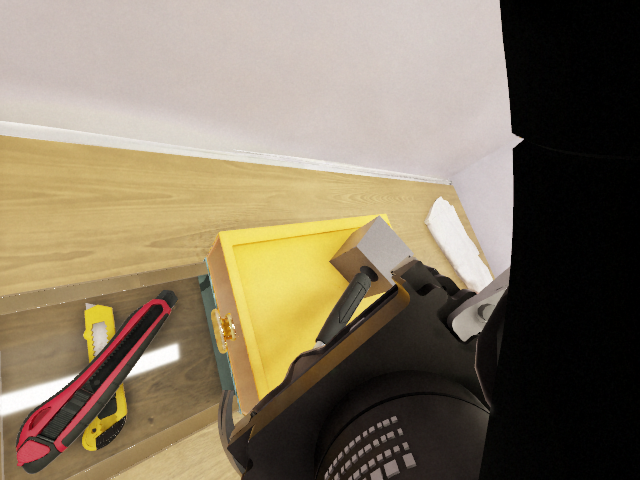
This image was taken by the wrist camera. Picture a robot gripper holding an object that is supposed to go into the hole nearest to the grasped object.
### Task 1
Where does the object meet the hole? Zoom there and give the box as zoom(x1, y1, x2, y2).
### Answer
zoom(310, 240, 410, 340)
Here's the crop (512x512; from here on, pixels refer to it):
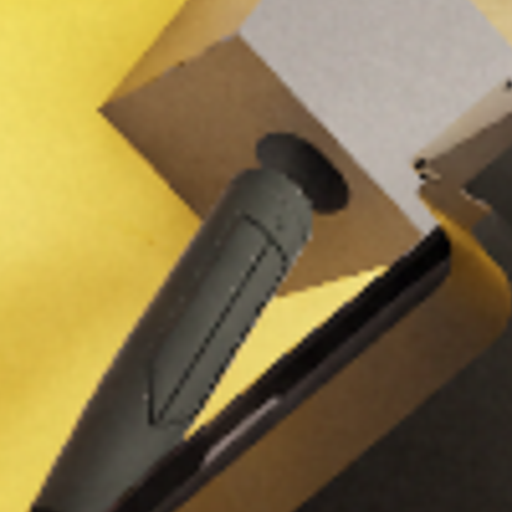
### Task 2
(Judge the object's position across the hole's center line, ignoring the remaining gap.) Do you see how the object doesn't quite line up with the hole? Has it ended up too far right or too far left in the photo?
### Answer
It's ended up too far left.
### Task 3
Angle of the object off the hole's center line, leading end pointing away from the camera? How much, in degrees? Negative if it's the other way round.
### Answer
+7
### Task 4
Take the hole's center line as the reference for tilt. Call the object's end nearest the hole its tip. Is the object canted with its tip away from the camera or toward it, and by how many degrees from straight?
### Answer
Tip away from the camera, 7°
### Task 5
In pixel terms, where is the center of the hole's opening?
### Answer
(302, 173)
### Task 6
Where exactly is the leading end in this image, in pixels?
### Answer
(276, 199)
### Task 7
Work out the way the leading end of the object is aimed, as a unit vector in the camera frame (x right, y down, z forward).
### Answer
[0.52, -0.50, 0.70]
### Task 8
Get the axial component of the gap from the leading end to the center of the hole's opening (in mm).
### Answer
8.7 mm
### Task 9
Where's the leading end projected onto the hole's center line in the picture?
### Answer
(283, 203)
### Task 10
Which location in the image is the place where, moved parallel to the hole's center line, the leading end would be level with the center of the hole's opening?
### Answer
(295, 169)
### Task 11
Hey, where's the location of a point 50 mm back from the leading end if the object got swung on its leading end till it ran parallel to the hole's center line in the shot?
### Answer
(151, 398)
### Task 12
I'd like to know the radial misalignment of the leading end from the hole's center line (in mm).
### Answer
1.6 mm
